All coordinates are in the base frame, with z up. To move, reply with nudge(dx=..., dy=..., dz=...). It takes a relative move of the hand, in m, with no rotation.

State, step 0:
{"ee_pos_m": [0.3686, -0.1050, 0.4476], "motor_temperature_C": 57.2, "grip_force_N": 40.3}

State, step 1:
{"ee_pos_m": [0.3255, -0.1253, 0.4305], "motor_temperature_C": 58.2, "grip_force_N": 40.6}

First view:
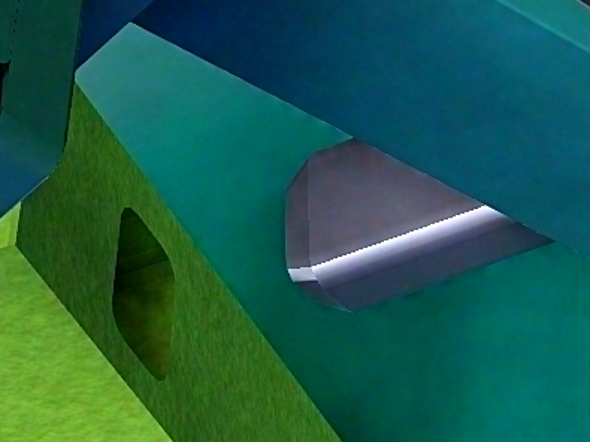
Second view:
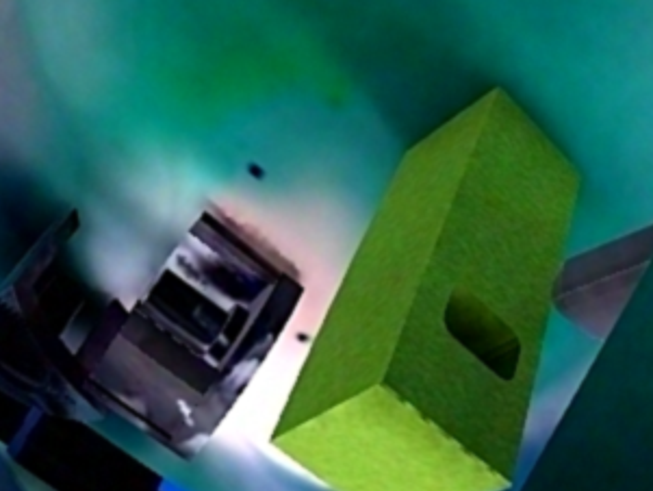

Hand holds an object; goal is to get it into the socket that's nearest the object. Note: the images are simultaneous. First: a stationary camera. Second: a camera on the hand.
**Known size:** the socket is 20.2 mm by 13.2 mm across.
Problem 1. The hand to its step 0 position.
nudge(dx=0.0431, dy=0.0203, dz=0.0171)

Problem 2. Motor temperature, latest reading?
58.2 C
